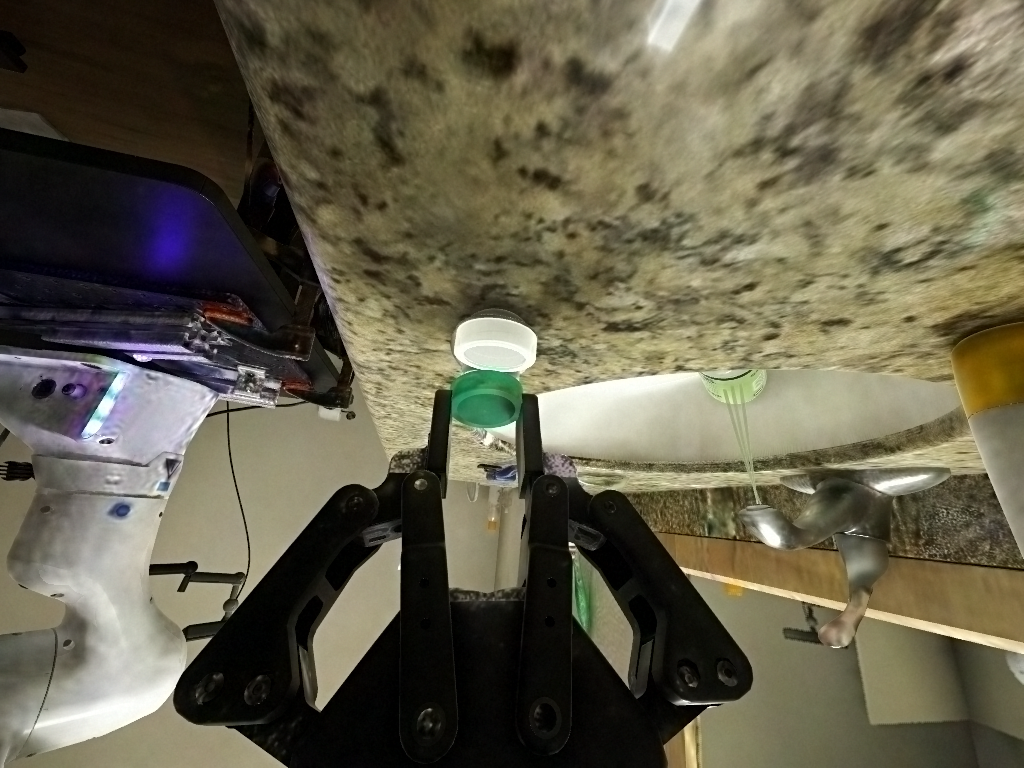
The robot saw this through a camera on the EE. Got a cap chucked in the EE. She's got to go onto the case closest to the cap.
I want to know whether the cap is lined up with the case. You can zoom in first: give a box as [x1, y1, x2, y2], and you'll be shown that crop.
[430, 320, 550, 440]
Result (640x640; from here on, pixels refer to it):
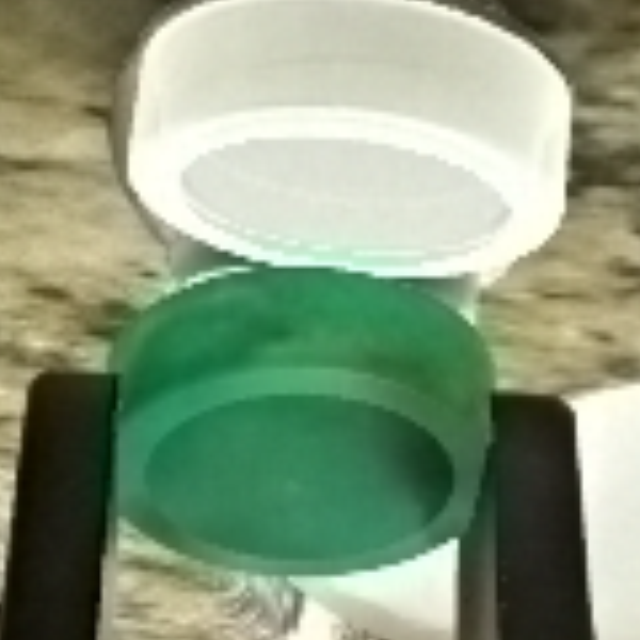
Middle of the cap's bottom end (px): (302,384)
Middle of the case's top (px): (319,316)
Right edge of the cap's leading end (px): (496,393)
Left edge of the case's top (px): (161,299)
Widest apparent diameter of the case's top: 313 px
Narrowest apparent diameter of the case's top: 100 px
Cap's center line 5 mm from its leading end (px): (301,437)
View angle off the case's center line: 71.3°
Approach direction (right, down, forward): [0.08, -0.95, 0.31]
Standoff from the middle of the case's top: 9.9 mm
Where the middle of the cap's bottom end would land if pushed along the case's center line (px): (315,266)
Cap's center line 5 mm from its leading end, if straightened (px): (295,445)
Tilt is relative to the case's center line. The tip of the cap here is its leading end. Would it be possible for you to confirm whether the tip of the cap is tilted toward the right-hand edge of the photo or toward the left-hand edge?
It is tilted toward the left-hand edge.
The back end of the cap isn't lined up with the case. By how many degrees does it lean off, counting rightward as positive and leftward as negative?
+4.4°
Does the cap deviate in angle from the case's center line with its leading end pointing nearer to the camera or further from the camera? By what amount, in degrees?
Further, 18.4°
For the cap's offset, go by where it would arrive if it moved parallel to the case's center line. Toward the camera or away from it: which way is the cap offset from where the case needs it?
Toward
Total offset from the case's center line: 12.4 mm
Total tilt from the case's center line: 18.9°
